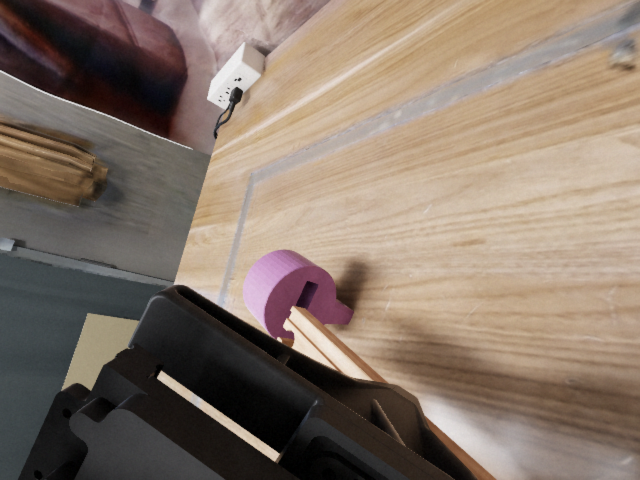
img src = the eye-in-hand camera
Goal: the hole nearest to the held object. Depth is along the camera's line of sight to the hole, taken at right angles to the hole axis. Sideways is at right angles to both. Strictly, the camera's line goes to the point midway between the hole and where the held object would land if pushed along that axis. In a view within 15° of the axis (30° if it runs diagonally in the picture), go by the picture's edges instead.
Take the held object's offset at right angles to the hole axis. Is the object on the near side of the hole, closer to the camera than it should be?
Yes

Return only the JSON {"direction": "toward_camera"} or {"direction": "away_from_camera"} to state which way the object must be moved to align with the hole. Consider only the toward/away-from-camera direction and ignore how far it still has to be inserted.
{"direction": "away_from_camera"}

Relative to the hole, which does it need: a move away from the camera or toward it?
away

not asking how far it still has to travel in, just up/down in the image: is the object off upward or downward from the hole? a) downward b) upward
a

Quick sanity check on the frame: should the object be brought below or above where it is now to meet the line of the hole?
Above
